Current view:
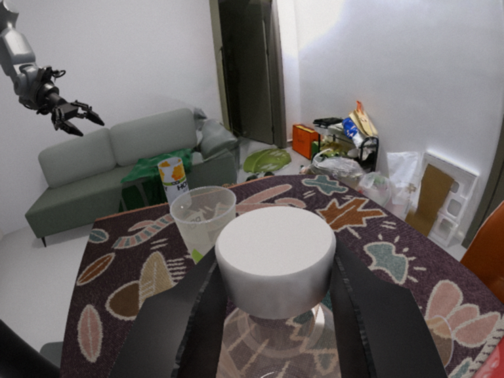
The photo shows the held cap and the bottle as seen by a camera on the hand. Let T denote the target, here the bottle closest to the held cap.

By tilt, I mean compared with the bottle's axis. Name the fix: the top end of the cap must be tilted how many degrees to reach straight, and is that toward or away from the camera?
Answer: 4 degrees toward the camera
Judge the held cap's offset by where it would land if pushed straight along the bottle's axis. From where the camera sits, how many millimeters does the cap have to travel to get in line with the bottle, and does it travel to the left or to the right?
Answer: 1 mm, to the right
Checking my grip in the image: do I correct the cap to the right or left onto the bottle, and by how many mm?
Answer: Right, 1 mm
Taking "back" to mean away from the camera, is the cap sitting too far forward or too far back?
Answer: too far forward
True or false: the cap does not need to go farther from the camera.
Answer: False
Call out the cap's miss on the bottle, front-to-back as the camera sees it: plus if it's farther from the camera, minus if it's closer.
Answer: -4 mm
